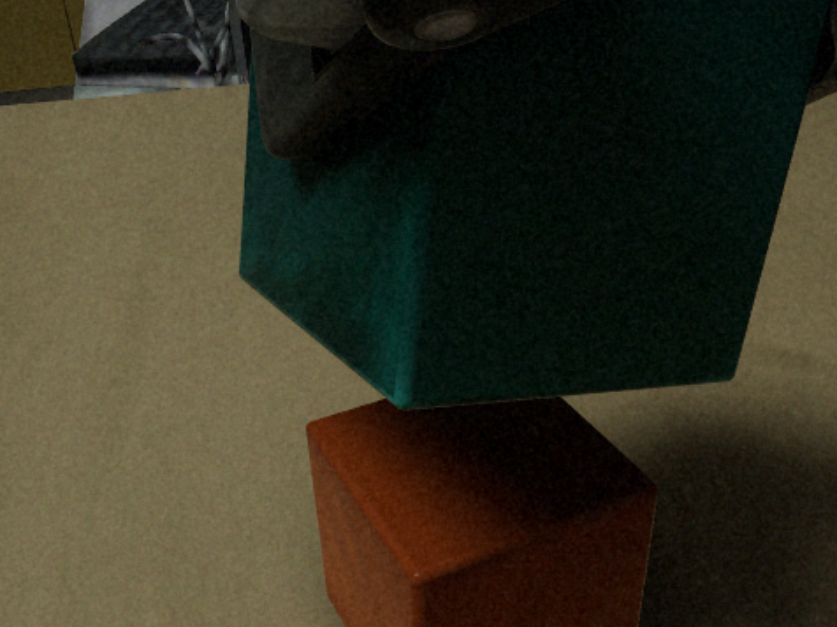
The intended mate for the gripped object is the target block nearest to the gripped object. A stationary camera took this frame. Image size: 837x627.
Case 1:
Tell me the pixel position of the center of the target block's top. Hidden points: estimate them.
[473, 450]
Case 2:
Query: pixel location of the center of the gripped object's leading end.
[474, 329]
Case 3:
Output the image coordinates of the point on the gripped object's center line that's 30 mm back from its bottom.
[511, 104]
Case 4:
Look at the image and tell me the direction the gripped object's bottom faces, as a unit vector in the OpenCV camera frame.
[-0.14, 0.92, 0.35]
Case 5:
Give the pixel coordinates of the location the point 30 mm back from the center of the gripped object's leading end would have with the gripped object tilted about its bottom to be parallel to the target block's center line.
[474, 114]
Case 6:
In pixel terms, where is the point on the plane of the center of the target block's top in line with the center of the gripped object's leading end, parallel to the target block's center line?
[474, 450]
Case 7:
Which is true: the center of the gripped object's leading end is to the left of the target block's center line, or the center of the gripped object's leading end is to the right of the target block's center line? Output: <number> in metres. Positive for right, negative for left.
0.000
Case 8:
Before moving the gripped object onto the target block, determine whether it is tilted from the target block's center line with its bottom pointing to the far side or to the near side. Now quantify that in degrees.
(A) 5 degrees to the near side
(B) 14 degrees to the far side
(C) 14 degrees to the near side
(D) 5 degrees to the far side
C
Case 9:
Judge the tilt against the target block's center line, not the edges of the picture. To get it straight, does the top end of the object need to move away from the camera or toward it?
Toward
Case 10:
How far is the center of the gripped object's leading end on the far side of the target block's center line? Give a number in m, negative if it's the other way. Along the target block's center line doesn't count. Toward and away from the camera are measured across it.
0.000
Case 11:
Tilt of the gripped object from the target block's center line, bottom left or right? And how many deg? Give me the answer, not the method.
Left, 9 degrees
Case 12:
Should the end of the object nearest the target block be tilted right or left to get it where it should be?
right
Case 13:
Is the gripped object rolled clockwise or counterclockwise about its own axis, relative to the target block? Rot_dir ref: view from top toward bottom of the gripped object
Counterclockwise
